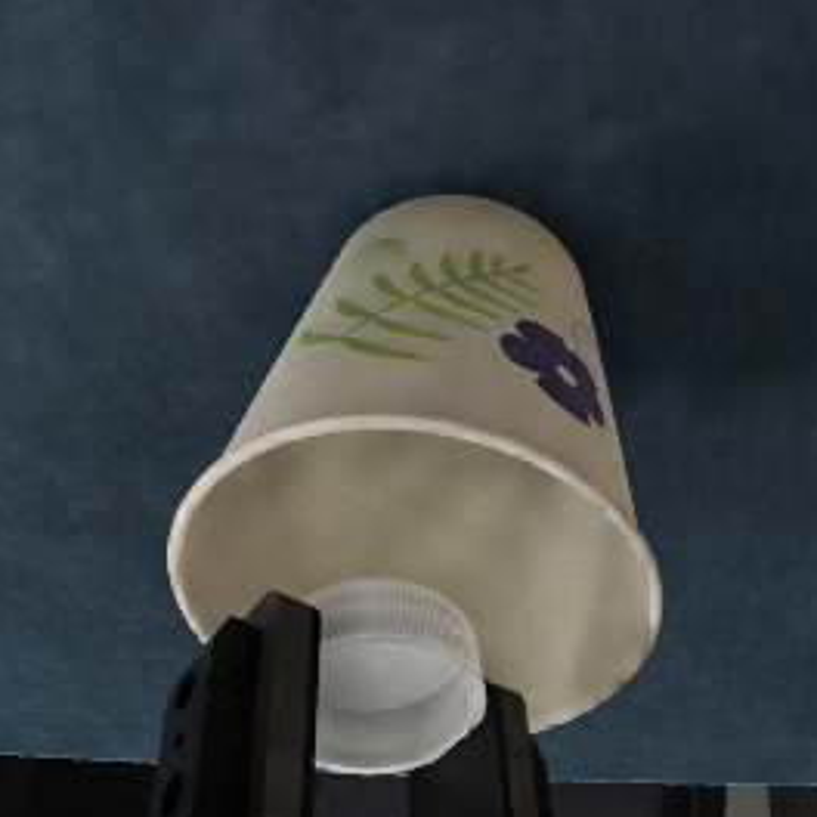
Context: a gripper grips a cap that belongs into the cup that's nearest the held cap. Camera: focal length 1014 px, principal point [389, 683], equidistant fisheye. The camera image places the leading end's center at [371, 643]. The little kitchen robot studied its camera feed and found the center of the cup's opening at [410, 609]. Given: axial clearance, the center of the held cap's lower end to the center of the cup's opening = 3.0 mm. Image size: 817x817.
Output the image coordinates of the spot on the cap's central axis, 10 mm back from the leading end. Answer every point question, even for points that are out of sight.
[374, 694]

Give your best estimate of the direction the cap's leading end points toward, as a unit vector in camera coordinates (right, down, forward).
[-0.06, -0.77, 0.64]

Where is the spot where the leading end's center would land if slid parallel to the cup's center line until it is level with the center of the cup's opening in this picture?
[374, 628]

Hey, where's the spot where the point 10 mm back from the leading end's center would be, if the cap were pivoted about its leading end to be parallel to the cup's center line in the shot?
[362, 696]

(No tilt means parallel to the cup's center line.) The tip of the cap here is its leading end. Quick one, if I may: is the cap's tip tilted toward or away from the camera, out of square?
Away

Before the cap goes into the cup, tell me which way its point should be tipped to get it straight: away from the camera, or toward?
Toward

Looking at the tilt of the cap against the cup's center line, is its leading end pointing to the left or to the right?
Left

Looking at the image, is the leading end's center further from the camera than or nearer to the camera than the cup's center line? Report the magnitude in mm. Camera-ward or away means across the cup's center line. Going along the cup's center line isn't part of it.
6 mm further

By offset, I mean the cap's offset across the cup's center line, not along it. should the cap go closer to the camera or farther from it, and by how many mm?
closer to the camera, 6 mm
